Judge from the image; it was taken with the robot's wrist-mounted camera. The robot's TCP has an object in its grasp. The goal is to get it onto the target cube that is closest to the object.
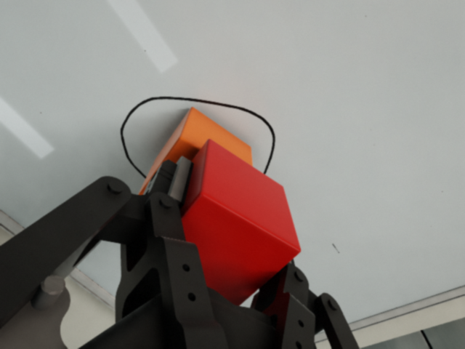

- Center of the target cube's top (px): (194, 192)
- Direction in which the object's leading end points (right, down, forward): [-0.01, -0.50, 0.86]
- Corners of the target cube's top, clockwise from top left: (179, 137), (255, 186), (206, 238), (135, 199)
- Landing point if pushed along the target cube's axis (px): (221, 190)
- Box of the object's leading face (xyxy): [159, 136, 284, 241]
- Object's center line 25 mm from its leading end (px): (219, 223)

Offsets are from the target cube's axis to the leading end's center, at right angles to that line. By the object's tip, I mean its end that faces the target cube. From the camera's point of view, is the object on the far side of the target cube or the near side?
The near side

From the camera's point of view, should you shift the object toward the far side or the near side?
The far side
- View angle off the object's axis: 34°
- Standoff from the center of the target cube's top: 4 mm
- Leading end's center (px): (221, 194)

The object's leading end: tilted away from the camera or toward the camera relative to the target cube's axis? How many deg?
1° away
